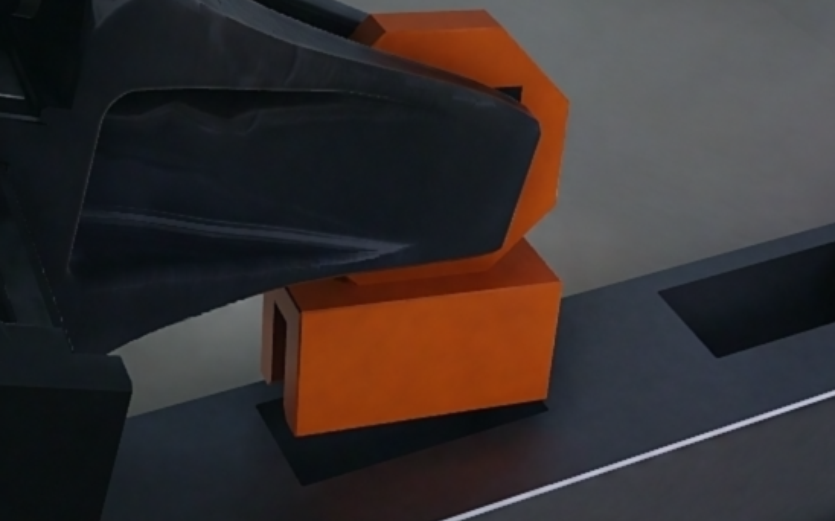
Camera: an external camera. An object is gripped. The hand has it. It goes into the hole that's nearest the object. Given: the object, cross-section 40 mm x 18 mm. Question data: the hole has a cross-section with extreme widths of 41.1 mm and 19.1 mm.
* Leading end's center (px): (404, 385)
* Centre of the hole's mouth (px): (403, 407)
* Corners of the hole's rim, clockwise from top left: (254, 405), (493, 337), (549, 410), (302, 487)
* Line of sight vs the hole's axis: 47.3 deg
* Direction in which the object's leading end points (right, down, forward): [-0.13, 0.85, 0.51]
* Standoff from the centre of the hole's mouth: 4.6 mm
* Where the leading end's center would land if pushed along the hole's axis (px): (403, 408)
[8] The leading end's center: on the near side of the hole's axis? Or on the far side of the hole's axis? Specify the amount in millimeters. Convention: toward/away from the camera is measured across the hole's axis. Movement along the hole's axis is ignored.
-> 0.0 mm
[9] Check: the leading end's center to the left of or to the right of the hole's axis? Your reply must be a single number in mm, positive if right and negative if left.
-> 0.0
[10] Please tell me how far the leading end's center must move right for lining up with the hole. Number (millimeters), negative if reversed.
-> 0.0
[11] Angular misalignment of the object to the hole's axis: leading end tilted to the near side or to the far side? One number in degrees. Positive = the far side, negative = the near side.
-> -8.6
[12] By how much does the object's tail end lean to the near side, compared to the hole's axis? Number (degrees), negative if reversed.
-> -8.6
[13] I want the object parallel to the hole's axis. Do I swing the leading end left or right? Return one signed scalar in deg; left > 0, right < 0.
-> -2.3
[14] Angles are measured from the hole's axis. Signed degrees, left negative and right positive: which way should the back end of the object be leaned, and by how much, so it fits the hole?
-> -2.3°
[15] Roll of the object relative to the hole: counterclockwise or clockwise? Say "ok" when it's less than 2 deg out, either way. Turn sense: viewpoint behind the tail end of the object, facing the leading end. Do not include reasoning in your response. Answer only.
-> Clockwise
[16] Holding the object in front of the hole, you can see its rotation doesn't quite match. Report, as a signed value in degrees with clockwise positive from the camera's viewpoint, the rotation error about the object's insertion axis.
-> +5.3 degrees
